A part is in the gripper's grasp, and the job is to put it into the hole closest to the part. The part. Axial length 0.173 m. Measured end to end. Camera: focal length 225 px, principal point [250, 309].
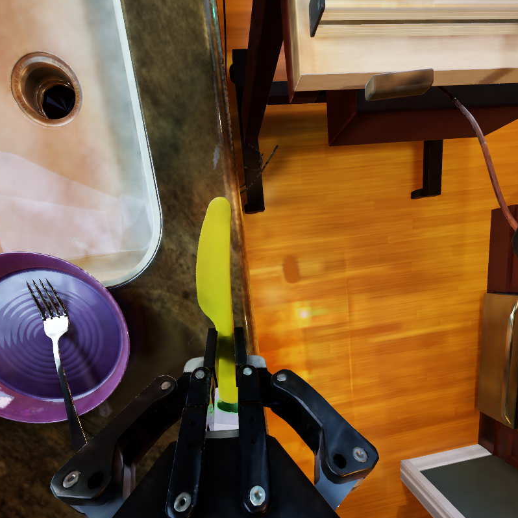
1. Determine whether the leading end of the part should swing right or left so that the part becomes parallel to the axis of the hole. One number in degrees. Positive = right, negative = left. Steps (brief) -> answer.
Leading end at [231, 401]
50 mm back along its center line: [228, 364]
If it were straight, that would be at [236, 366]
The difference has a component of 8.3 px left
At about 1.24 px/mm, that's 8.3 / 1.24 = 6.7 mm
Its rear end leans asin(6.7 / 50) = 8° that way, so its leading end points right
Final answer: -8
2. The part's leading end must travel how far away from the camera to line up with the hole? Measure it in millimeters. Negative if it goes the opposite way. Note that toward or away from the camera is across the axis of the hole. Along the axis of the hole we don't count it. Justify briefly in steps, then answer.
Leading end at [231, 401], hole at [232, 405]
Gap along the axis ≈ 10.6 mm
Pushed straight in, it lands at [230, 408]
Its miss has a component of 3.2 px towards the camera
Scale that way ≈ 0.96 px/mm
Offset = 3.2 / 0.96 = 3.3 mm
Final answer: 3.3
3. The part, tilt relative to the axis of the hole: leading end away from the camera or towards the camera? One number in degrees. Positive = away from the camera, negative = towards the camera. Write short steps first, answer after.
If it were straight, the part would be seen about 33° from end-on
It's seen about 34° from end-on
Its rear end leans 34 - 33 = 1° away from the camera, so its leading end points towards the camera
Final answer: -1
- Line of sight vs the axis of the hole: 32°
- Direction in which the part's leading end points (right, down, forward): [0.00, 0.83, 0.56]
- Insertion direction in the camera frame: [-0.13, 0.81, 0.57]
